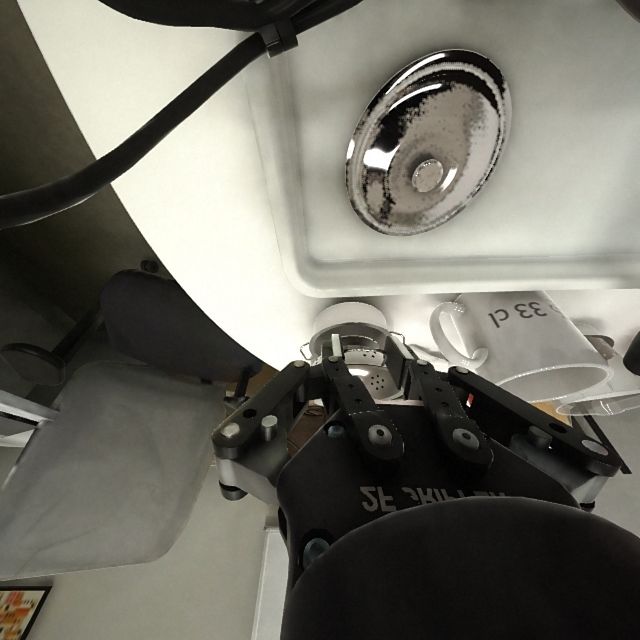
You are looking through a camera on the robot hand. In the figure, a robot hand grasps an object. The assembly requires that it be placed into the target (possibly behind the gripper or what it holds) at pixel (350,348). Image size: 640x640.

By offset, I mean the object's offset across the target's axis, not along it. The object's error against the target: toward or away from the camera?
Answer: Toward
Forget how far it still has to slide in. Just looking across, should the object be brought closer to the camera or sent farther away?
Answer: farther away
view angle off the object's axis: 61°
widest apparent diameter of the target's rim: 77 px
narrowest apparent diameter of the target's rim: 40 px
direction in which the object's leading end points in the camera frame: [0.04, -0.80, 0.60]
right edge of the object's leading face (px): (379, 349)
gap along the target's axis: 19 mm
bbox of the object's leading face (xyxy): [324, 335, 379, 362]
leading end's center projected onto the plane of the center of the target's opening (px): (350, 334)
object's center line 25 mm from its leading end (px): (352, 372)
